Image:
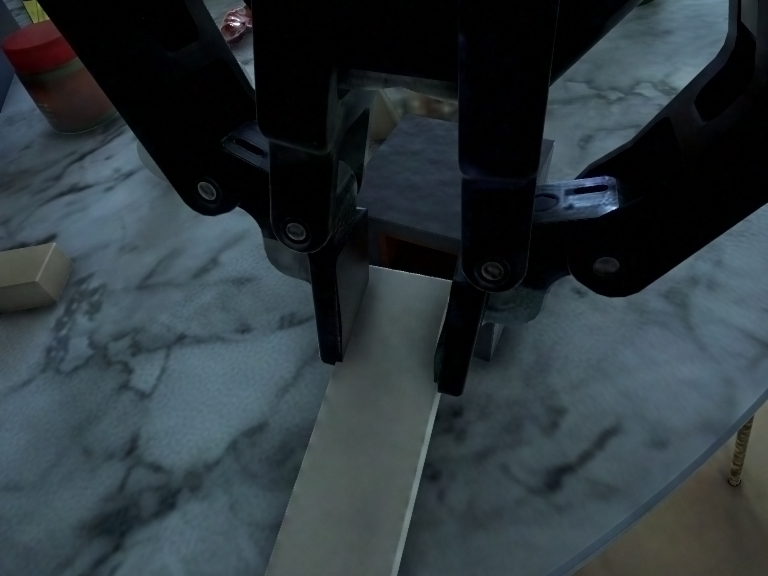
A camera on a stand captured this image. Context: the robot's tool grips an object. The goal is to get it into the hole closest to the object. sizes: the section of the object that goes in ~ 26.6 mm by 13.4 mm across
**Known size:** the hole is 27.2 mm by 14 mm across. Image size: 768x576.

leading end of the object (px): [416, 283]
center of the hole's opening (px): [428, 264]
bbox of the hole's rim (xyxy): [385, 235, 473, 292]
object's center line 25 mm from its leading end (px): [392, 367]
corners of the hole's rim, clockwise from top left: [385, 235], [473, 260], [471, 292], [388, 267]
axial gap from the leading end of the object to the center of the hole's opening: 9.6 mm
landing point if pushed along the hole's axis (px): [429, 259]
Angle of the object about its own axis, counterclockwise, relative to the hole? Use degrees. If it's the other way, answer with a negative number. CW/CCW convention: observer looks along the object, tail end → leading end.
-2
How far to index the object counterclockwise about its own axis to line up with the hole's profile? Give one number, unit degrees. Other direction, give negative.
2
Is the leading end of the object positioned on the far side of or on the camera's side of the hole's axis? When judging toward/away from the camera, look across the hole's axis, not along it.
camera's side
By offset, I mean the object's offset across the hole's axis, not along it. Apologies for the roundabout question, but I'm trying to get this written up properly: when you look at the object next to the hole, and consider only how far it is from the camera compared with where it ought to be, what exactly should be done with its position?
Move it farther from the camera
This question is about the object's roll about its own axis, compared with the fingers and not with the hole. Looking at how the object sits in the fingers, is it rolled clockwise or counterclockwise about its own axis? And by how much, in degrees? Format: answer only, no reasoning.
3° counterclockwise
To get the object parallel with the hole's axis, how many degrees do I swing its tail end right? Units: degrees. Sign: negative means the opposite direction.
-13
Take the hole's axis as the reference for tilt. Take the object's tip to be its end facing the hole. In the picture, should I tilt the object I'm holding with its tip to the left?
No
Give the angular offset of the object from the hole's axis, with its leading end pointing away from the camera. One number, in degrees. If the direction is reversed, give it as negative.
-11
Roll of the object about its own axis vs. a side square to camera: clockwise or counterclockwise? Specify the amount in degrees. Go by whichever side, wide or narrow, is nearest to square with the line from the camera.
12° counterclockwise
